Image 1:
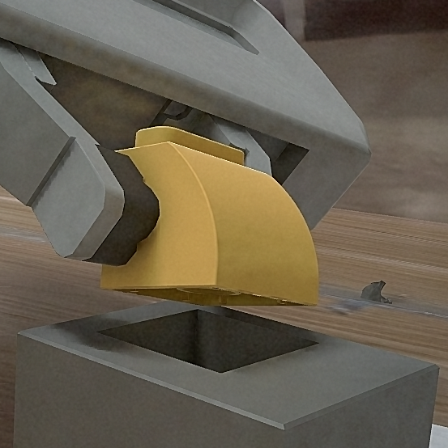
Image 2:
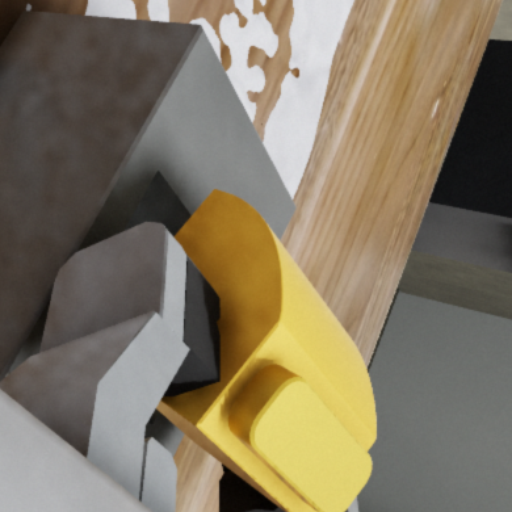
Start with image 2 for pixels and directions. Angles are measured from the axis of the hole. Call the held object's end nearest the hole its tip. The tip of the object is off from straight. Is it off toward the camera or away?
away
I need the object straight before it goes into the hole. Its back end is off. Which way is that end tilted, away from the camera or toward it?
Toward the camera.
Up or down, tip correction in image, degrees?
Down 7°
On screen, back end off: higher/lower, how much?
Lower, 7°
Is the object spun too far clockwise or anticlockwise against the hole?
clockwise
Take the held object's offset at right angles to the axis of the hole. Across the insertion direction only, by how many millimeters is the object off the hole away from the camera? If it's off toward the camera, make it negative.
+2 mm
